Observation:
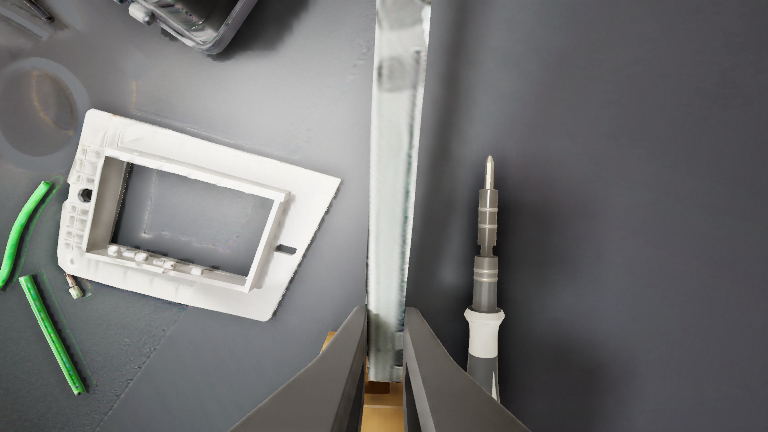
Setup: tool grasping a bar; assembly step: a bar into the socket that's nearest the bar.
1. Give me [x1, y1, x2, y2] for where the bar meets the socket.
[280, 210, 490, 420]
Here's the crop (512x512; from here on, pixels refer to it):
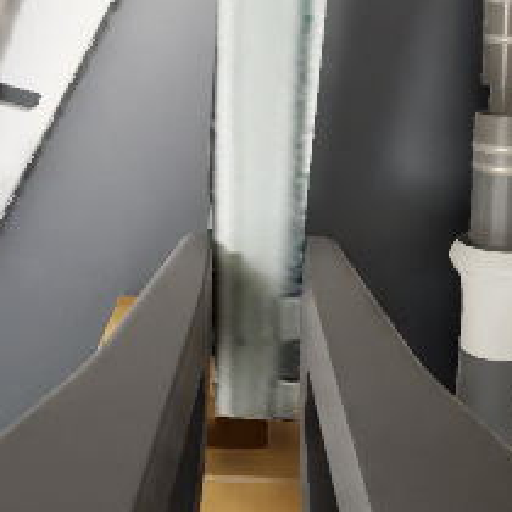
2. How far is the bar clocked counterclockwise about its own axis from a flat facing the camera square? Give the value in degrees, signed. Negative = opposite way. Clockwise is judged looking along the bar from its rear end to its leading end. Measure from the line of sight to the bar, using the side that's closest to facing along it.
-1.1
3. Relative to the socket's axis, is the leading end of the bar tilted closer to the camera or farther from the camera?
farther
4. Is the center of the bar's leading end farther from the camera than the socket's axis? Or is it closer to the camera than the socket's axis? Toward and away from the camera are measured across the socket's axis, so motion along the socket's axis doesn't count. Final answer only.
closer
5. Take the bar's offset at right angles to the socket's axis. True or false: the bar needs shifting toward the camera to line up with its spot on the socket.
False
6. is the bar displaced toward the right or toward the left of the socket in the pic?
toward the right
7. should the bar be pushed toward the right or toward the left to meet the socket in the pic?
toward the left
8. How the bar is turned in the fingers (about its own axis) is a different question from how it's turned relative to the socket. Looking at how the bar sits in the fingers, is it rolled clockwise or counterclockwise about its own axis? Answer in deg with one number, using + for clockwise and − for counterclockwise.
1.9
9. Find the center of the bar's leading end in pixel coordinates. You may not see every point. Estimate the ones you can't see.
(256, 388)
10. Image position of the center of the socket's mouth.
(220, 421)
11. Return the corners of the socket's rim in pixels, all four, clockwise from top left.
(177, 394), (269, 398), (268, 450), (167, 446)
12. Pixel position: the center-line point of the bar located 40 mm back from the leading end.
(267, 109)
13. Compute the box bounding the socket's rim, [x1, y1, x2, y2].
[167, 394, 269, 450]
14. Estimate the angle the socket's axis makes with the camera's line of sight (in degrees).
63.6 degrees
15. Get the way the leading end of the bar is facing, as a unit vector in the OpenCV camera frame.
[-0.03, 0.92, 0.39]
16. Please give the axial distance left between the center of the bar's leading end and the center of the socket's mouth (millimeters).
5.6 mm
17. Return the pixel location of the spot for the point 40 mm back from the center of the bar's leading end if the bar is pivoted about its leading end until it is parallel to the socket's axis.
(267, 75)
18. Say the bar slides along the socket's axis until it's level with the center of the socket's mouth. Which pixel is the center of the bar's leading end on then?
(255, 431)
